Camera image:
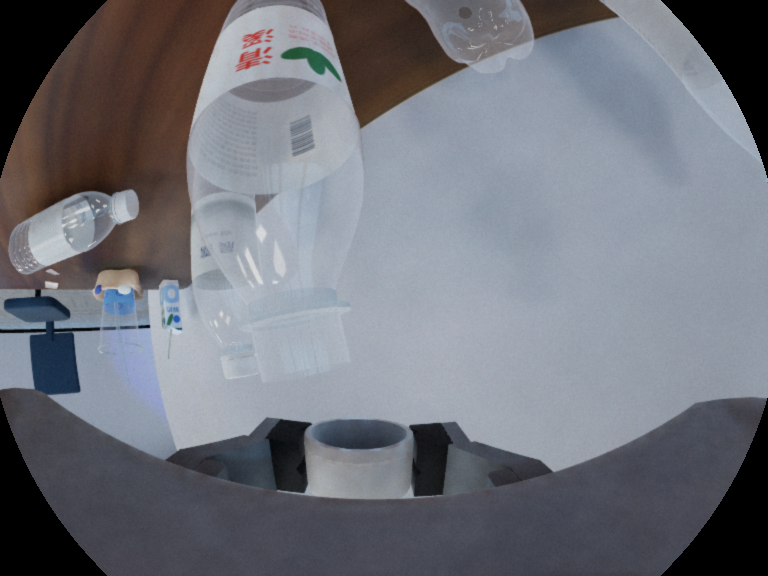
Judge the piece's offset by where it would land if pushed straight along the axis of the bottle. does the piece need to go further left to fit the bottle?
yes

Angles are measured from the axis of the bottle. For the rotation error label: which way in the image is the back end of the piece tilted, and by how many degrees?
Left, 14°

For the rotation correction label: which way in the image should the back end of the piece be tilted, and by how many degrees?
Right, 14°
